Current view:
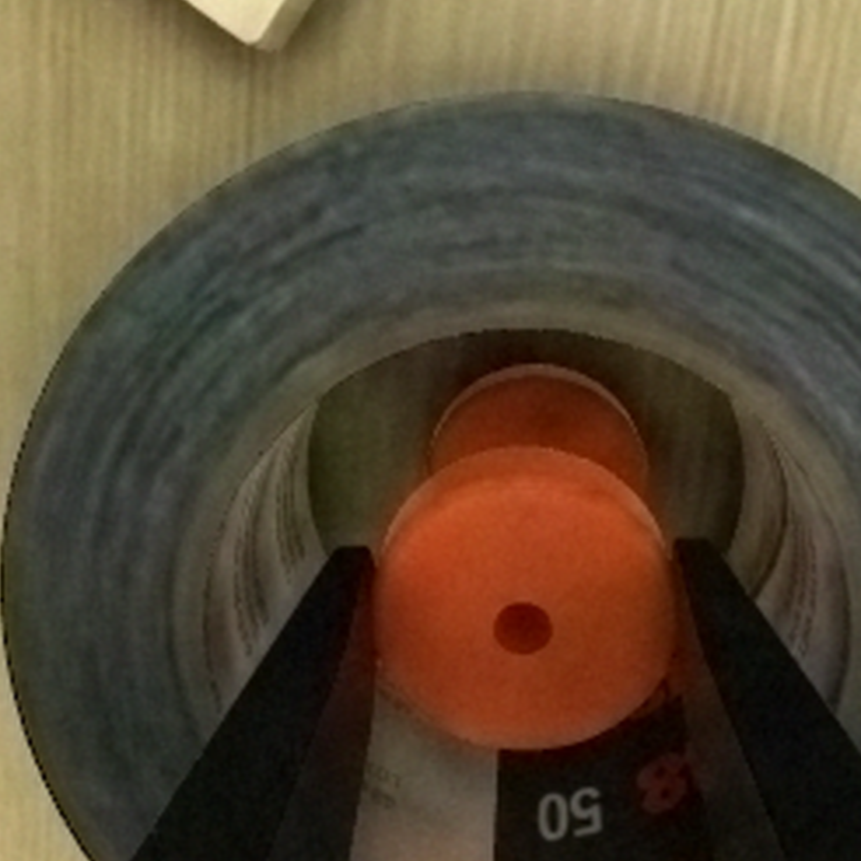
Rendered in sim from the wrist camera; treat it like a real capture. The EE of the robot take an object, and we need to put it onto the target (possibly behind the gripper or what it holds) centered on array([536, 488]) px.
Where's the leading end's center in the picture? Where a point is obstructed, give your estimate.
(523, 575)
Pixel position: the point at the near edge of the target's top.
(534, 378)
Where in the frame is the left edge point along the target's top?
(422, 489)
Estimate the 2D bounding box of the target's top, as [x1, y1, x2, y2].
[424, 380, 648, 592]
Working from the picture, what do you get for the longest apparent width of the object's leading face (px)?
285
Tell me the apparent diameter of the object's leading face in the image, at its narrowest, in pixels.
254
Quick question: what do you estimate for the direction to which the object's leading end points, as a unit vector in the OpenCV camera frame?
[0.03, -0.22, 0.98]
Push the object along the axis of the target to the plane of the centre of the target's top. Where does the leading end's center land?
(523, 487)
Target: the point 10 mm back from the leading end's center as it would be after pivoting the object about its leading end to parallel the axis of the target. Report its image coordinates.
(523, 619)
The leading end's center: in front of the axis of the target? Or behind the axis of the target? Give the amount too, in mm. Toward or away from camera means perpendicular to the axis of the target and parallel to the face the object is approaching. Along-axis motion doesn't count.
0.2 mm in front
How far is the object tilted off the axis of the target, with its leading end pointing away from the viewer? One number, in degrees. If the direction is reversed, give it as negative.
-3.2
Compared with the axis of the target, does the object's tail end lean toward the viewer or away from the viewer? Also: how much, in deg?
3.2 deg away
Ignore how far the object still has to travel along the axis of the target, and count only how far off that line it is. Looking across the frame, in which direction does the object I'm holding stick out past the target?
To the left.
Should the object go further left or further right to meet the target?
right
